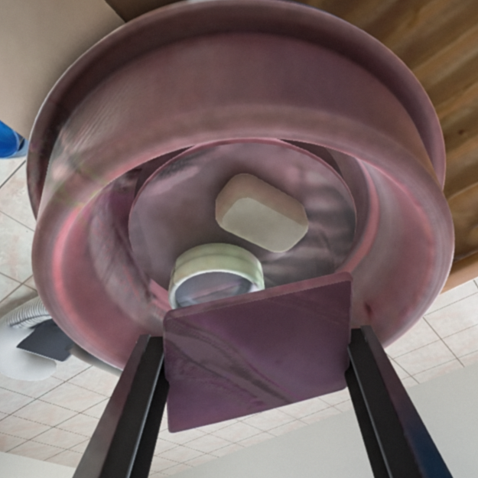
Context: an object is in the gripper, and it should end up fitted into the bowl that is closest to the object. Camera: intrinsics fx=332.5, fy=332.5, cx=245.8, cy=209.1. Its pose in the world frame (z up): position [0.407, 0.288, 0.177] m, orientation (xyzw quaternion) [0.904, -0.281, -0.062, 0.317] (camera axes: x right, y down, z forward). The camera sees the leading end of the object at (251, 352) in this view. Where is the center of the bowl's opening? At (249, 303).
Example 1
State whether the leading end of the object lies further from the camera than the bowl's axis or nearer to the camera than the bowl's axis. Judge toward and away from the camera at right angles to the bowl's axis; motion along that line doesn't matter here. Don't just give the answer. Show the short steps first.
Leading end at (251, 352), bowl at (249, 303)
Gap along the axis ≈ 10.1 mm
Pushed straight in, it lands at (249, 331)
Its miss has a component of 27.6 px further from the camera
Scale that way ≈ 1.36 px/mm
Offset = 27.6 / 1.36 = 20.3 mm
So: further
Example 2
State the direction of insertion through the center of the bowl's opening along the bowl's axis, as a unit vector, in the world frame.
[0.00, 0.00, -1.00]
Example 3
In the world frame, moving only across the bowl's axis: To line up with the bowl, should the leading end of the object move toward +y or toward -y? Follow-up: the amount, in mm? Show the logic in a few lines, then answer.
Move to the right ≈ 0.8 mm, along [0.87, -0.50, 0.00]
Move further from the camera ≈ -20.3 mm, along [-0.50, -0.87, 0.00]
y: 0.8 × -0.5 + -20.3 × -0.87 = 17.3 mm
So: 17.3 mm +y
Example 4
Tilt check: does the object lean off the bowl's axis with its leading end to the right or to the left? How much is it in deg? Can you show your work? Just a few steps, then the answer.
Leading end at (251, 352)
10 mm back along its center line: (252, 373)
If it were straight, that would be at (253, 375)
The difference has a component of 1.1 px to the left
At about 2.47 px/mm, that's 1.1 / 2.47 = 0.4 mm
Its back end leans asin(0.4 / 10) = 2° that way, so its leading end points to the right
So: 2° right
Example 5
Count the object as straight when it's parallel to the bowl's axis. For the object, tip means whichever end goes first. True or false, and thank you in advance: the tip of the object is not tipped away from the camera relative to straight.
False
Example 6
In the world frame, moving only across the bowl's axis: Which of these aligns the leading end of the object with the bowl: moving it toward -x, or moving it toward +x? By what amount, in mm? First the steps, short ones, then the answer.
Move to the right ≈ 0.8 mm, along [0.87, -0.50, 0.00]
Move further from the camera ≈ -20.3 mm, along [-0.50, -0.87, 0.00]
x: 0.8 × 0.87 + -20.3 × -0.5 = 10.8 mm
So: 10.8 mm +x
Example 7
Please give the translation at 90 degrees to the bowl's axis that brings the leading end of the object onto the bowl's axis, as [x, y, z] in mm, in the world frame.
[10.8, 17.2, 0.0]
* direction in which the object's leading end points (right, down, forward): [-0.01, -0.45, 0.89]
